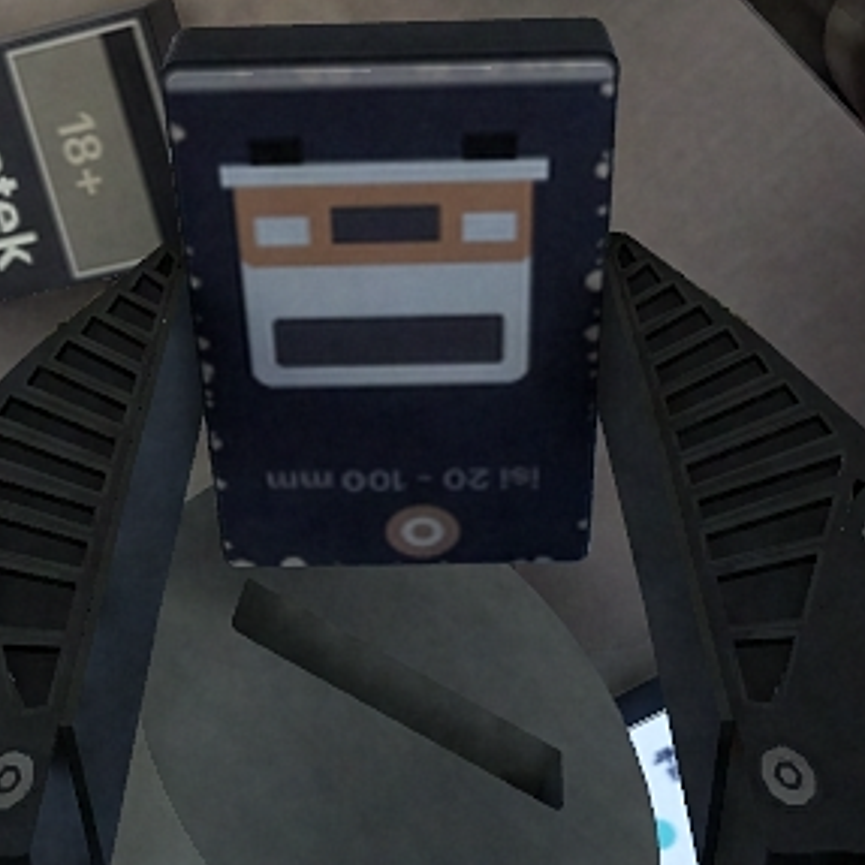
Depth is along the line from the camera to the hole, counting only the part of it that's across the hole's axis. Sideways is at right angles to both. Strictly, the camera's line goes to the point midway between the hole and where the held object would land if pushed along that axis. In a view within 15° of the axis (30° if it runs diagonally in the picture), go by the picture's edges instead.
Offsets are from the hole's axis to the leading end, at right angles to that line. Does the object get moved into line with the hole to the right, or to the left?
right
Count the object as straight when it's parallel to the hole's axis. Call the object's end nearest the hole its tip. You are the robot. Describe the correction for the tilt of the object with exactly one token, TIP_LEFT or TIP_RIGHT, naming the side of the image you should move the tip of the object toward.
TIP_LEFT
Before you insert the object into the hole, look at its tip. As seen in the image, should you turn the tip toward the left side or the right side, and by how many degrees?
The left side, 19 degrees
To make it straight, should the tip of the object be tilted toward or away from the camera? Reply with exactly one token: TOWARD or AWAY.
TOWARD
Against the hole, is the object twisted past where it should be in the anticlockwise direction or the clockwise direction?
anticlockwise
